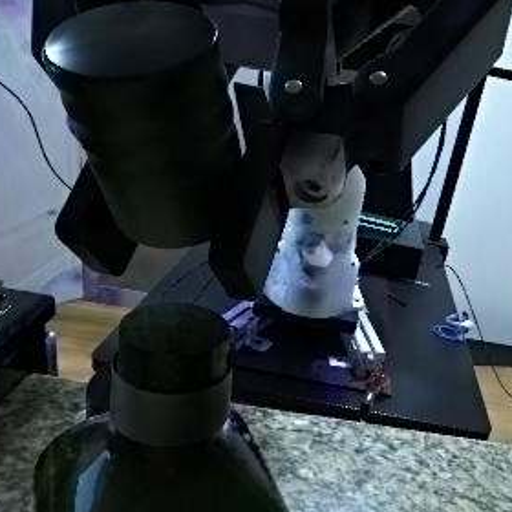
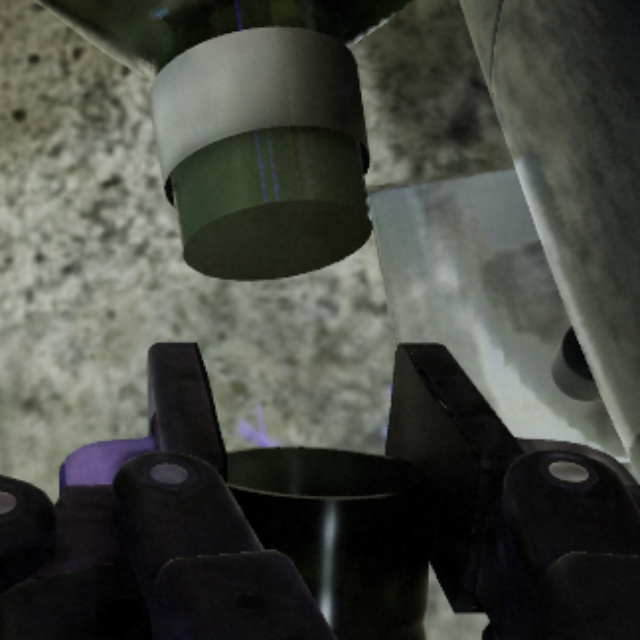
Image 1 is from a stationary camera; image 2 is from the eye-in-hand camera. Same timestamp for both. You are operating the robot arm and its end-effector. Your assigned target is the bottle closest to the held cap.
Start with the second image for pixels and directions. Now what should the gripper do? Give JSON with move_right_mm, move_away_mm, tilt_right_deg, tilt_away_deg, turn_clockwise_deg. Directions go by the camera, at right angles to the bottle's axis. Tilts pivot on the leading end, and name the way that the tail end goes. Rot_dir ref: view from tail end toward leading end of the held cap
{"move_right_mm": 0.2, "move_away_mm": -0.3, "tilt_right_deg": 10, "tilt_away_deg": -26, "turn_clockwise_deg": 0}
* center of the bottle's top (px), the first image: (176, 326)
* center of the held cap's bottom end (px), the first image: (182, 202)
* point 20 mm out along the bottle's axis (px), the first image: (180, 254)
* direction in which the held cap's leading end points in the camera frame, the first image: [-0.01, 0.63, 0.78]
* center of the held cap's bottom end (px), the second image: (311, 470)
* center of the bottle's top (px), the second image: (277, 243)
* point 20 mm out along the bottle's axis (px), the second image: (298, 375)
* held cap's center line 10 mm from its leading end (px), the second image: (310, 543)
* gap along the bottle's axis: 33.2 mm
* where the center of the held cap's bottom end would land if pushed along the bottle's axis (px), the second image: (275, 244)
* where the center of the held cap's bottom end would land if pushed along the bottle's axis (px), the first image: (175, 326)

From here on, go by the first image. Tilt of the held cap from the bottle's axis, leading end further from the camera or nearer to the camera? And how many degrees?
23 degrees further
